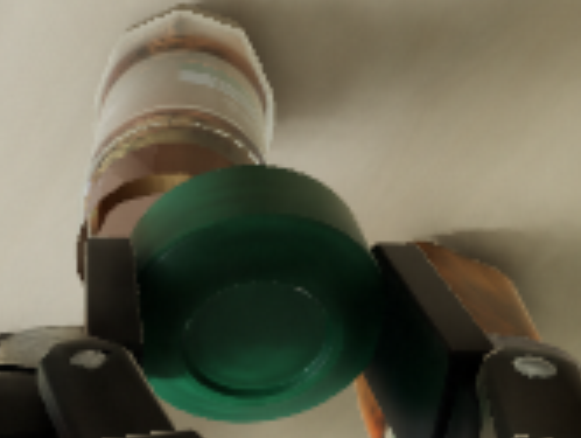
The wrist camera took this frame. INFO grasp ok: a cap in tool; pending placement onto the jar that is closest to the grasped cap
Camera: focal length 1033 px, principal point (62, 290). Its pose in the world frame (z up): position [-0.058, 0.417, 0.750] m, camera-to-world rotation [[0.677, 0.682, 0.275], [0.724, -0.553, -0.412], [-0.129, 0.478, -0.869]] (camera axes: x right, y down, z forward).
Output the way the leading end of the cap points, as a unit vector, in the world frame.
[-0.18, 0.02, -0.98]

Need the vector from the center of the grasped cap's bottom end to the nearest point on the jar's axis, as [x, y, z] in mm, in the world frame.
[-2.2, -15.3, 0.0]

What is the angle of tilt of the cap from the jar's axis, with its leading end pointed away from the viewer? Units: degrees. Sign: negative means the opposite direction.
-8.3

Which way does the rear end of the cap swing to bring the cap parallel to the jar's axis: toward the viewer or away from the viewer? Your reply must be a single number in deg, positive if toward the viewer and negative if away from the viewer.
8.3

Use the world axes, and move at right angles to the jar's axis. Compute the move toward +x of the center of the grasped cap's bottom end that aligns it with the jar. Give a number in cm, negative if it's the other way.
-0.22

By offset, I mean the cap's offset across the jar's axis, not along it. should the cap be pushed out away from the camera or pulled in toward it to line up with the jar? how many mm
pushed out away from the camera, 8.3 mm

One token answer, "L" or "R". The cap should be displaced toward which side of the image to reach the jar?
L

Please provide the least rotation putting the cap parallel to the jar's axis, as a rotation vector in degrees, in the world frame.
[-1, -10, 0]

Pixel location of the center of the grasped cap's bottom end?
(241, 268)

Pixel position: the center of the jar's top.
(167, 262)

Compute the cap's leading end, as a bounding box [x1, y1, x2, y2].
[121, 163, 364, 360]

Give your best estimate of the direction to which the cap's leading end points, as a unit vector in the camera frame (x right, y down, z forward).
[0.02, -0.60, 0.80]

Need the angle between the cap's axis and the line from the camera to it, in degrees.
36.4°

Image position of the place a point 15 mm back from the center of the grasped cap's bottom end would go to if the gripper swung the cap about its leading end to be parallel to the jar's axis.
(243, 313)

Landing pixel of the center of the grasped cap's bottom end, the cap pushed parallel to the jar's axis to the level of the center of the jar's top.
(239, 223)
